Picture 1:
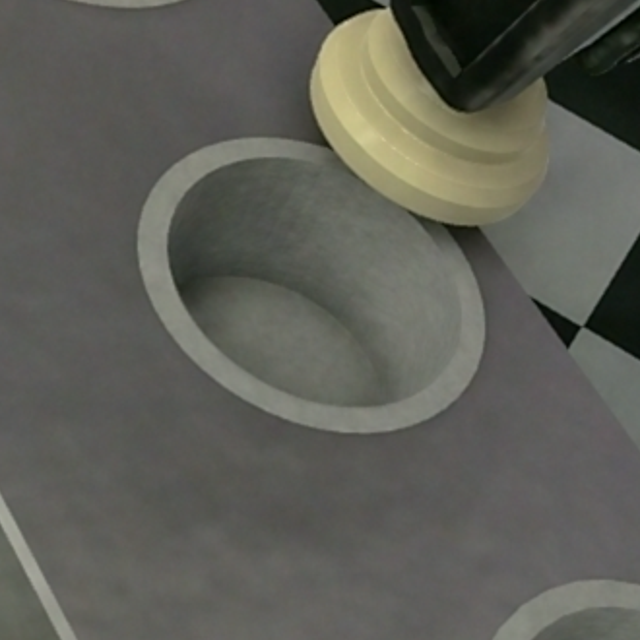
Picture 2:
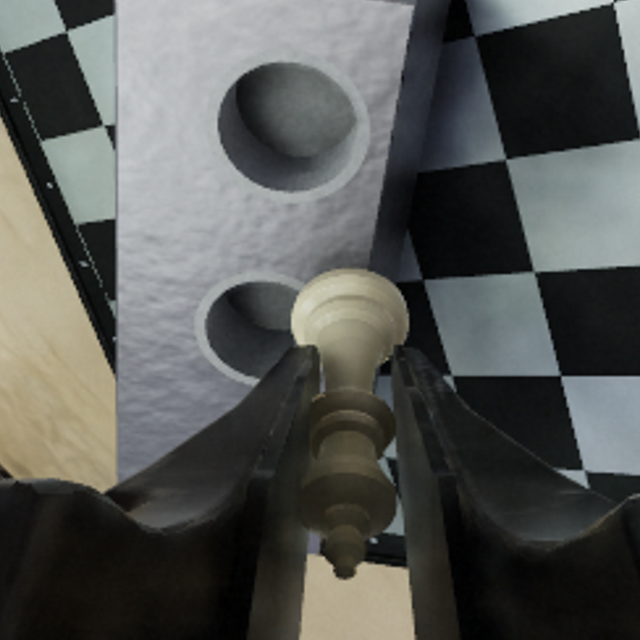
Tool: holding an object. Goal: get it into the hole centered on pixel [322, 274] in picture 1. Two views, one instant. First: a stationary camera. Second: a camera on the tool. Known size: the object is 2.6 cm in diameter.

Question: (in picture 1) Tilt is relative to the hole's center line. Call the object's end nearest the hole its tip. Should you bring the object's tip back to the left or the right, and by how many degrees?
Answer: The right, 2°

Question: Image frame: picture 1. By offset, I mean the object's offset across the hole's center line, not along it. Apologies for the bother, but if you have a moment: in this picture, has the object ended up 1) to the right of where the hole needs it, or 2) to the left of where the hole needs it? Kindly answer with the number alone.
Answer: 1

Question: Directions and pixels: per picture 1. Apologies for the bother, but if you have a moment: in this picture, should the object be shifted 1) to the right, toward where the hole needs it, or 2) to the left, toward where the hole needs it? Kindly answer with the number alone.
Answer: 2

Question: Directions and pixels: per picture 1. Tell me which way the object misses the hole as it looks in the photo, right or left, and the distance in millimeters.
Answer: Right, 1.4 millimeters

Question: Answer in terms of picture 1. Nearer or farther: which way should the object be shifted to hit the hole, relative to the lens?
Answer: Nearer

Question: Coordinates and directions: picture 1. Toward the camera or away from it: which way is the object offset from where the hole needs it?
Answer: Away
